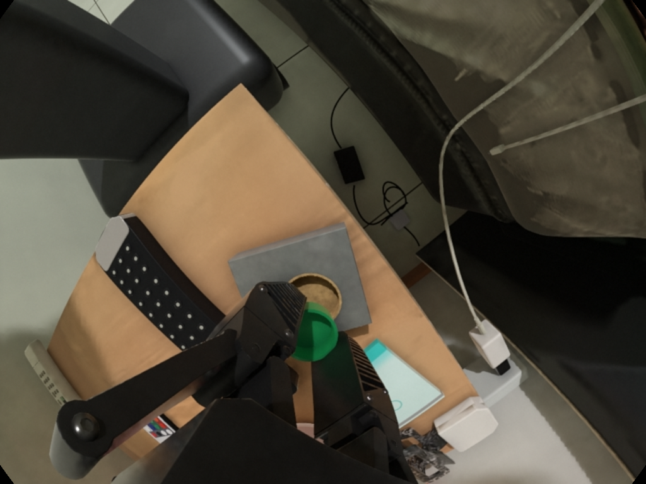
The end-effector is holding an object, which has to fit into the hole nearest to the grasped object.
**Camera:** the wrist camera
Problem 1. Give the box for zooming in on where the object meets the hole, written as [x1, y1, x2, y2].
[230, 240, 380, 390]
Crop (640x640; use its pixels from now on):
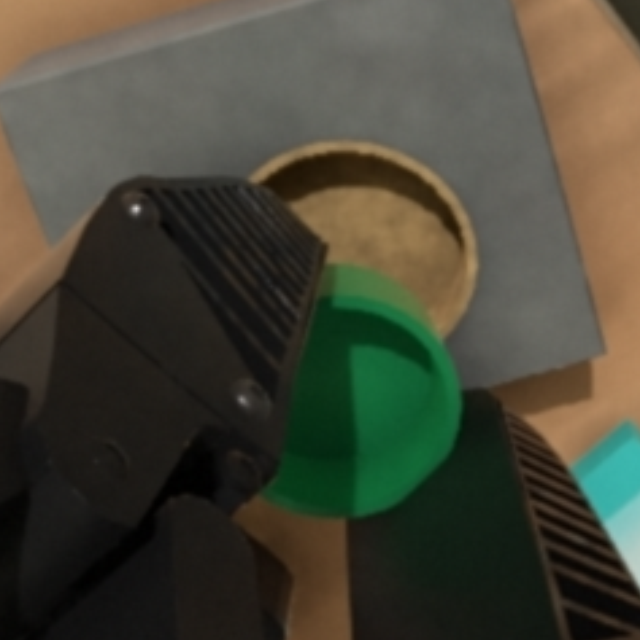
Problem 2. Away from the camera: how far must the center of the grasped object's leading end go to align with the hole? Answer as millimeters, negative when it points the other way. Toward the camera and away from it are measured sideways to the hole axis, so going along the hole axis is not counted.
-12
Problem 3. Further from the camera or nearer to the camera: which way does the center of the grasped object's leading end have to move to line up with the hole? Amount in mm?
12 mm nearer
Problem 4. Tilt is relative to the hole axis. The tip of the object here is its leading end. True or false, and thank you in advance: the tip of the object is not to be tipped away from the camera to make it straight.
True
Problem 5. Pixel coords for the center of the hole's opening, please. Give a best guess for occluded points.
(346, 263)
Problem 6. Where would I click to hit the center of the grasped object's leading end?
(329, 366)
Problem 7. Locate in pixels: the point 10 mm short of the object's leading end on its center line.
(334, 395)
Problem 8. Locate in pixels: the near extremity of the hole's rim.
(364, 152)
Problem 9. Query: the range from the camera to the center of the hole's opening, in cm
15.8 cm
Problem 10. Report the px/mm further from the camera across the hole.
6.6
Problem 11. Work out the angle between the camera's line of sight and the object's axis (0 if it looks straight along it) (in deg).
22
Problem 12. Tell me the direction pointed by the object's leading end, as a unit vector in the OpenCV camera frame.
[-0.11, -0.07, 0.99]
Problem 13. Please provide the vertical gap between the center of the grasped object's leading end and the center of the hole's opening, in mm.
7
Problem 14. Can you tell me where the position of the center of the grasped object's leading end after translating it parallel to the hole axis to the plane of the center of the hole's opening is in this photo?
(333, 340)
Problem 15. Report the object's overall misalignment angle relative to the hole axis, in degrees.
11
